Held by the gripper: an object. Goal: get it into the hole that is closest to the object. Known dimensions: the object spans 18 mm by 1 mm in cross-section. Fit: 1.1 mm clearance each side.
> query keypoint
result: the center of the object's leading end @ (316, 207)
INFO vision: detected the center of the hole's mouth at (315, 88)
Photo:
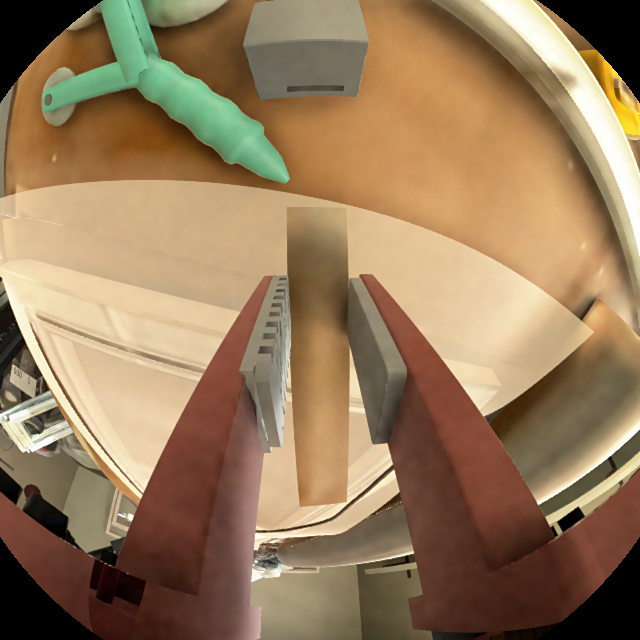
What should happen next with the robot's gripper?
Twist the object 6.8° counterclockwise, as seen from its tail end. Move the object 3 mm toward the camera. Then guide it straight in.
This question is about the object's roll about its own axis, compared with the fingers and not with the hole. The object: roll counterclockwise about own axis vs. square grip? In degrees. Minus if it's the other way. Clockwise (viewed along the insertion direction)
-5.5
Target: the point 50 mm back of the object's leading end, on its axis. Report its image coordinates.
(320, 372)
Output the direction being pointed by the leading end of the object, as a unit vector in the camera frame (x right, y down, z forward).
[-0.02, -1.00, -0.08]
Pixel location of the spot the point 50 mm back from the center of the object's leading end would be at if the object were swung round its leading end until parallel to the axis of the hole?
(320, 372)
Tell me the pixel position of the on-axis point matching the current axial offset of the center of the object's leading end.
(317, 203)
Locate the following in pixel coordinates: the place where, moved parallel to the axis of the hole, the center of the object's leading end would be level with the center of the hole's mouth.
(314, 94)
